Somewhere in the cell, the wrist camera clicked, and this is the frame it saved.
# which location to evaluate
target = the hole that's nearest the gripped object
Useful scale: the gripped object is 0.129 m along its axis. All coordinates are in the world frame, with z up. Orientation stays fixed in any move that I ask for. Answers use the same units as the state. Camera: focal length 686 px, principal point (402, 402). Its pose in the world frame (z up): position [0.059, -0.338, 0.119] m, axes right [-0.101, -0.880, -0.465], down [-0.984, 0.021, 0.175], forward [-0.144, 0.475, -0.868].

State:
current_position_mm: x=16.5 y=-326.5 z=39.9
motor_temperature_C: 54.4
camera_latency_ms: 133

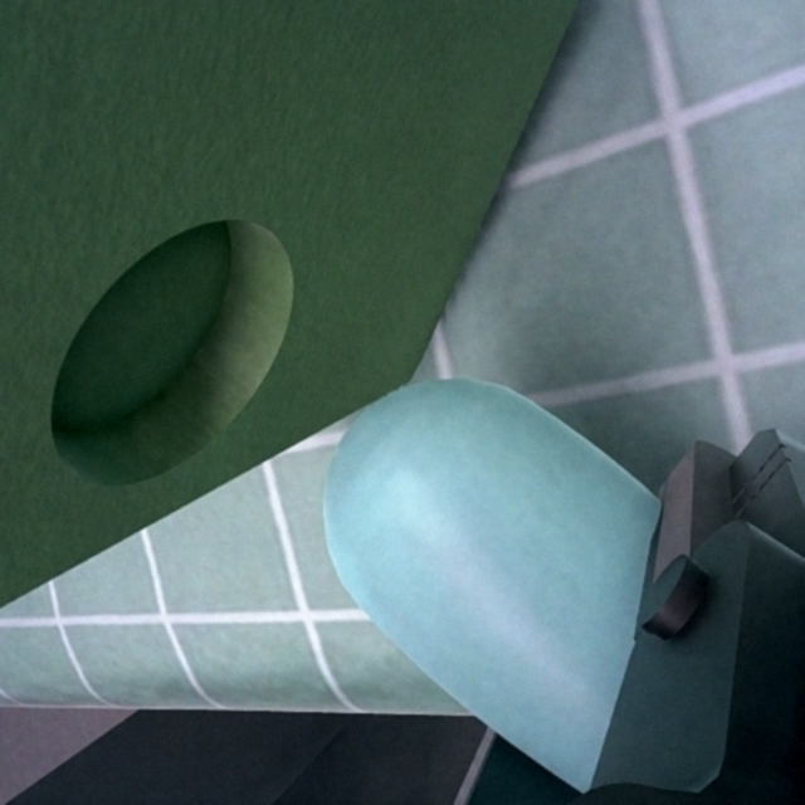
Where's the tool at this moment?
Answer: x=16.5 y=-326.5 z=39.9
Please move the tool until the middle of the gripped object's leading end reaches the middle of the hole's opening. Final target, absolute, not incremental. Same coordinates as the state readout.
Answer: x=27.9 y=-318.7 z=59.1
